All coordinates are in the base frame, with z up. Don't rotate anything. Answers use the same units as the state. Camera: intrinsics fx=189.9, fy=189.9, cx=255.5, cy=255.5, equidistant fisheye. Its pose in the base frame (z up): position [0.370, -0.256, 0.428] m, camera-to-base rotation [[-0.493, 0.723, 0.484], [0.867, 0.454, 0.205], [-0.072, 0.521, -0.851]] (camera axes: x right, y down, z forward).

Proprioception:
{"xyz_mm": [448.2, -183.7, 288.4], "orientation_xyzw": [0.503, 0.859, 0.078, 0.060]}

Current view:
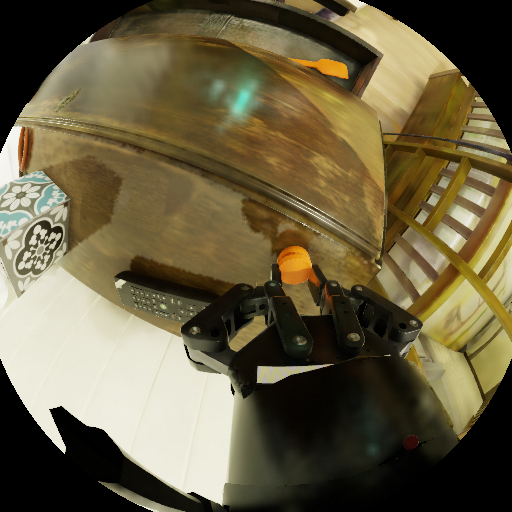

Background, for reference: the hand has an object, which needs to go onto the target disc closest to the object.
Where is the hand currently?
[448.2, -183.7, 288.4]
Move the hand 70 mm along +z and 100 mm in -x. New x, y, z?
[348.2, -183.7, 358.4]
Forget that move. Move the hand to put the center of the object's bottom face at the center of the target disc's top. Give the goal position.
[451.2, -181.5, 280.8]
